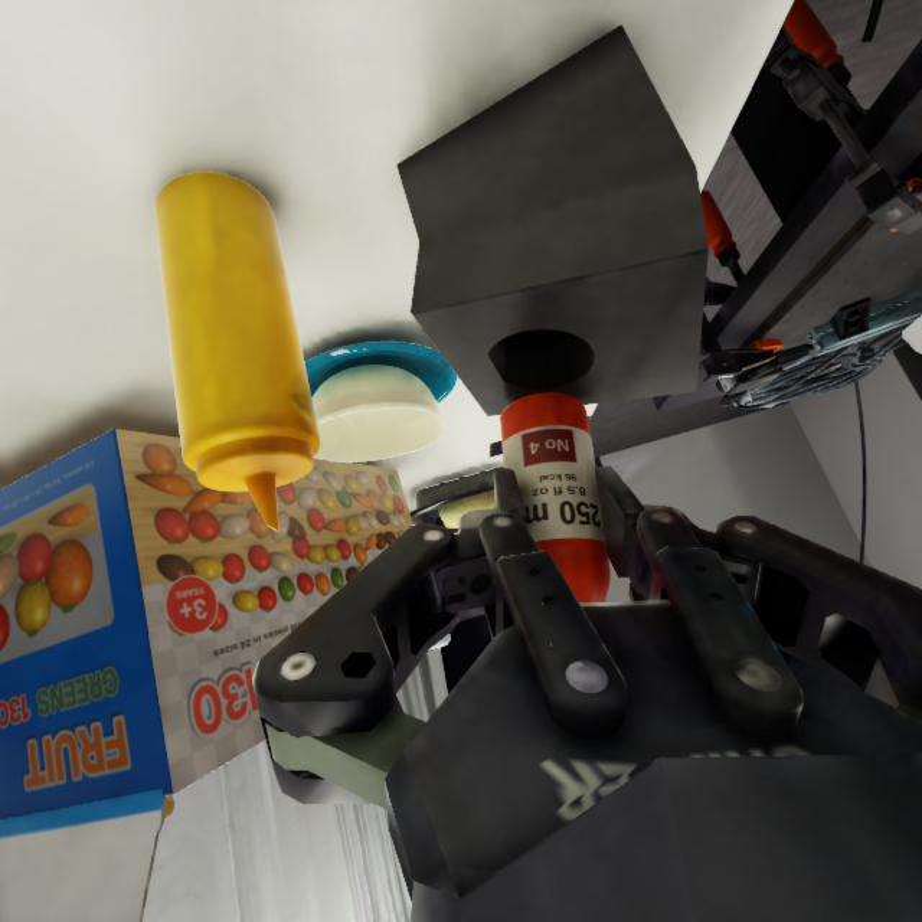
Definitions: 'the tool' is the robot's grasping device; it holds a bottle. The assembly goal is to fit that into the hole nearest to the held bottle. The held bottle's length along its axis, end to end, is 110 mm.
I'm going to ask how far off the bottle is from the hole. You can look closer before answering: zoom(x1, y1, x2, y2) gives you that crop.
zoom(390, 240, 750, 600)
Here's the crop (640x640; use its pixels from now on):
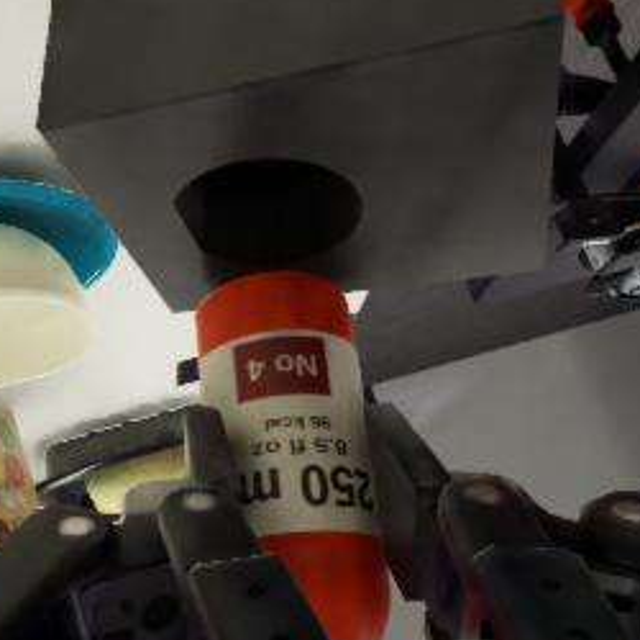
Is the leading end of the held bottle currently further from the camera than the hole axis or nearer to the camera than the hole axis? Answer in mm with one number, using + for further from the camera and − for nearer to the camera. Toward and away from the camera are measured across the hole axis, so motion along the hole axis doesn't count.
24.1
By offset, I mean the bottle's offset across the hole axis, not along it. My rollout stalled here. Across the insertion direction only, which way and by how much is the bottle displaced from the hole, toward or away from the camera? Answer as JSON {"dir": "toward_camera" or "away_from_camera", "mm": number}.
{"dir": "away_from_camera", "mm": 24.1}
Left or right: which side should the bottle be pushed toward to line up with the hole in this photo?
left
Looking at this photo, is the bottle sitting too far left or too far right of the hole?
It's sitting too far right.
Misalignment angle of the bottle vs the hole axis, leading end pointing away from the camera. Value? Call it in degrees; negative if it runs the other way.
1
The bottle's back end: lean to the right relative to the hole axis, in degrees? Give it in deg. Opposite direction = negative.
6
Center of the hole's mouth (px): (264, 216)
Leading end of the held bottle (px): (268, 304)
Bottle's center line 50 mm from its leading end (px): (295, 535)
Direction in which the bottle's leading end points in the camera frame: [-0.04, -0.92, 0.40]
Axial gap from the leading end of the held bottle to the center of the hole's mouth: 6.2 mm
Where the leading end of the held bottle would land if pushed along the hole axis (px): (268, 278)
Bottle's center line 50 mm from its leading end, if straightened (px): (266, 537)
